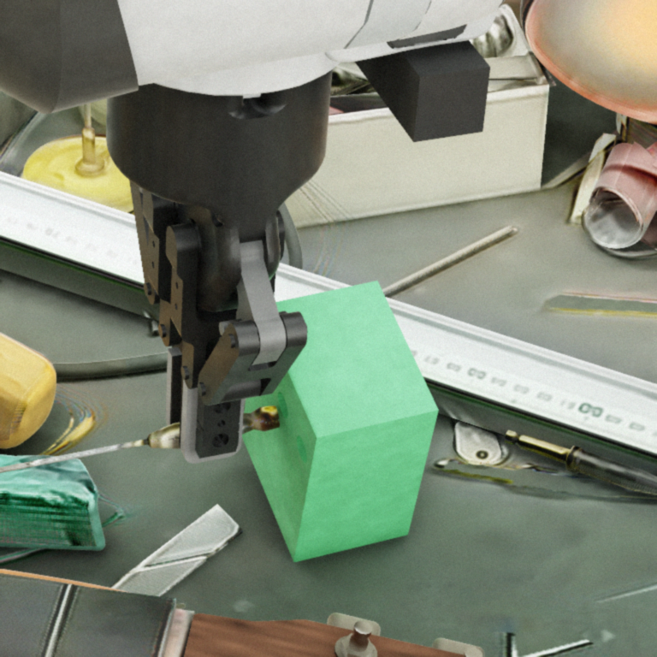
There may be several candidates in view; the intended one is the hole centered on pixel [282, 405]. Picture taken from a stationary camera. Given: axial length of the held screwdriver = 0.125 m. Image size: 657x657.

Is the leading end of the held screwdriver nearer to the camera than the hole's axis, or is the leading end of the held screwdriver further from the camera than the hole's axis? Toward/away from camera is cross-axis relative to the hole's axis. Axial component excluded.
further
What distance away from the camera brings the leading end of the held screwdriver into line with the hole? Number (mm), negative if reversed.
-7
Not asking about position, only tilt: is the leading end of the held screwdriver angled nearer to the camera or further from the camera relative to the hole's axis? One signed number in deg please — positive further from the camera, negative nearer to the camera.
1
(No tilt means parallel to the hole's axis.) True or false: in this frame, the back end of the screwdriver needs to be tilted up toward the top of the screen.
False
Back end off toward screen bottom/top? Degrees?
Toward screen top, 2°
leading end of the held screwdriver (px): (278, 416)
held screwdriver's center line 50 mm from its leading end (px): (150, 440)
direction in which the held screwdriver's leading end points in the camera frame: [0.93, -0.17, 0.32]
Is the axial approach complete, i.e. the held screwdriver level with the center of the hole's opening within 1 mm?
yes
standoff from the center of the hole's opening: 0 mm
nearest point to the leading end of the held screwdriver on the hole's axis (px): (281, 405)
